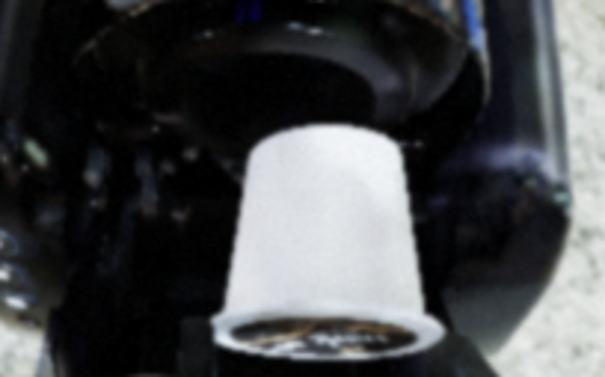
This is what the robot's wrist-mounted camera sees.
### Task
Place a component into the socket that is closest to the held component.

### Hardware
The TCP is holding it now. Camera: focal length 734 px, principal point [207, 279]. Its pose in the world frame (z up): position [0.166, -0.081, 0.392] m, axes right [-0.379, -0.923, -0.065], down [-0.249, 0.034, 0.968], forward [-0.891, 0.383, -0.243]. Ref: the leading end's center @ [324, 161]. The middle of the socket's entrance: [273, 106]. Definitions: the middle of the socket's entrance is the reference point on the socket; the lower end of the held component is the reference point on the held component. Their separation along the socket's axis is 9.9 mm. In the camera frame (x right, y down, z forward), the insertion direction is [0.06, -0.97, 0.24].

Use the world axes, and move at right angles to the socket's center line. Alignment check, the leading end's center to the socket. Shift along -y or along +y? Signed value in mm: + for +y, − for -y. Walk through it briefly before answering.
Move right ≈ -12.3 mm, along [-0.28, -0.96, 0.00]
Move farther from the camera ≈ -8.2 mm, along [-0.96, 0.28, 0.00]
y: -12.3 × -0.96 + -8.2 × 0.28 = 9.5 mm
Answer: 9.5
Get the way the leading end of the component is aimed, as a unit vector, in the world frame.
[-0.02, 0.02, -1.00]
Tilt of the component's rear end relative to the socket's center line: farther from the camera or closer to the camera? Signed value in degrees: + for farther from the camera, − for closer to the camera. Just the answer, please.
-2
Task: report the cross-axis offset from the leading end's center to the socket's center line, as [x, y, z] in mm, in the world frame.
[11.4, 9.5, 0.0]
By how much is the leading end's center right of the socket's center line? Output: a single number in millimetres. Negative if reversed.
12.3
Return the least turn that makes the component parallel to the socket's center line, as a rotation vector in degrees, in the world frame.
[-1, -1, 0]
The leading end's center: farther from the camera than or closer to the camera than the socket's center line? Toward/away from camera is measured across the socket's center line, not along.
Farther
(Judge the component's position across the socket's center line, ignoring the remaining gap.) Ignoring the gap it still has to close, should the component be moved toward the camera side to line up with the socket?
Yes
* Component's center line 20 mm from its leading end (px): [323, 240]
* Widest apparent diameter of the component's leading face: 153 px
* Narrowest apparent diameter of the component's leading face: 65 px
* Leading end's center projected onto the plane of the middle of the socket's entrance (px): [325, 123]
